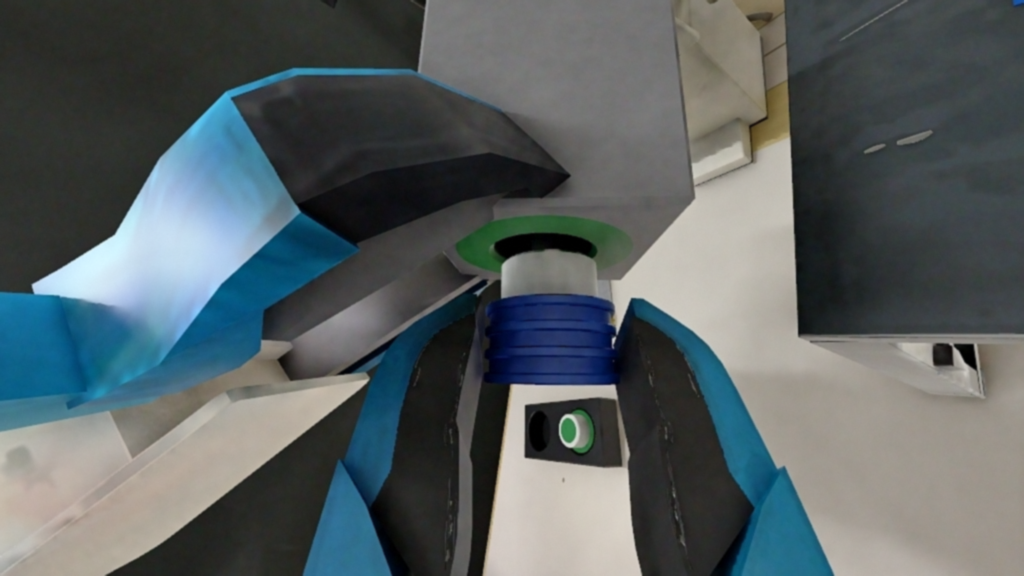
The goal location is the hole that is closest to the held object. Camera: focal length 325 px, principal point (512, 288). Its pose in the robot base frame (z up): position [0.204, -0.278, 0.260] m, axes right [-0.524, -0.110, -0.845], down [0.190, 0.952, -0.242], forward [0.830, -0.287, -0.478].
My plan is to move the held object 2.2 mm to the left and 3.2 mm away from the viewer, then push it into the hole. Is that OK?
No. That move goes the wrong way. Shift the held object 2.2 mm to the left and 3.2 mm toward the viewer. Then guide it straight in.
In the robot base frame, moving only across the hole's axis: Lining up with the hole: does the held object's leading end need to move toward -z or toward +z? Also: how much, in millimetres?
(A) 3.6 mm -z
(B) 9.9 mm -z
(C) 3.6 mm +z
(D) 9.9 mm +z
C
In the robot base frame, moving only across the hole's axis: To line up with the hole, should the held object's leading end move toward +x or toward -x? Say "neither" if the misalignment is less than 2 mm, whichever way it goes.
neither
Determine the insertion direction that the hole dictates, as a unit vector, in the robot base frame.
[0.00, -0.99, 0.11]
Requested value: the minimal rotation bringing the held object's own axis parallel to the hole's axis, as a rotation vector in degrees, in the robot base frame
[0, 0, -1]
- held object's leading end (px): (548, 265)
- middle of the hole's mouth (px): (541, 253)
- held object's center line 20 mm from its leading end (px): (549, 322)
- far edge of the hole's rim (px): (542, 268)
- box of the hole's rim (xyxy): [490, 233, 593, 268]
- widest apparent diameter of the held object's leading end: 94 px
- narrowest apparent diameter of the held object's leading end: 30 px
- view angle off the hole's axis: 70°
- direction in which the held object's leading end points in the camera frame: [0.01, -0.97, 0.25]
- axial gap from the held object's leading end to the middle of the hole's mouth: 3.2 mm
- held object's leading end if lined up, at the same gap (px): (541, 262)
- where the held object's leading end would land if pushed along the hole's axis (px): (548, 256)
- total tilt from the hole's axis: 1°
